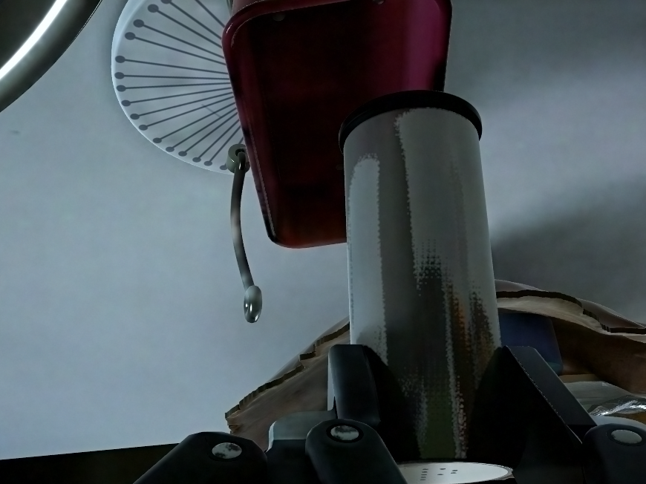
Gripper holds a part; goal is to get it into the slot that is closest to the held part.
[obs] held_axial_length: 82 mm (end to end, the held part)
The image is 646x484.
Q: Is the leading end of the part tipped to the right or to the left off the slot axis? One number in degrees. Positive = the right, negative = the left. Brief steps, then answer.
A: Leading end at (408, 130)
50 mm back along its center line: (423, 325)
If it were straight, that would be at (445, 316)
The difference has a component of 22.9 px to the left
At about 4.72 px/mm, that's 22.9 / 4.72 = 4.9 mm
Its back end leans asin(4.9 / 50) = 6° that way, so its leading end points to the right
Final answer: 6
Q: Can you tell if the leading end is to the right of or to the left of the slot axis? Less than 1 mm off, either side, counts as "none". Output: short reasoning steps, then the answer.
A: Leading end at (408, 130), slot at (343, 145)
Gap along the axis ≈ 6.9 mm
Pushed straight in, it lands at (404, 108)
Its miss has a component of 65.9 px to the right
Scale that way ≈ 4.0 px/mm
Offset = 65.9 / 4.0 = 16.5 mm
Final answer: Right
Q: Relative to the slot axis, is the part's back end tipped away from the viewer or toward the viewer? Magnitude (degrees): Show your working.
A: If it were straight, the part would be seen about 53° from end-on
It's seen about 57° from end-on
Its back end leans 57 - 53 = 4° away from the viewer, so its leading end points toward the viewer
Final answer: Away, 4°
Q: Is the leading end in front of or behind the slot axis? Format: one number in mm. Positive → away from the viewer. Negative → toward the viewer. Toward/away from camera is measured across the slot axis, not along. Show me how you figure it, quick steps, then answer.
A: Leading end at (408, 130), slot at (343, 145)
Gap along the axis ≈ 6.9 mm
Pushed straight in, it lands at (404, 108)
Its miss has a component of 23.9 px toward the viewer
Scale that way ≈ 2.44 px/mm
Offset = 23.9 / 2.44 = 9.8 mm
Final answer: -9.8
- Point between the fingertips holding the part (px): (427, 385)
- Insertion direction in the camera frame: [-0.07, -0.88, 0.46]
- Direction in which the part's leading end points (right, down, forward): [0.01, -0.93, 0.37]
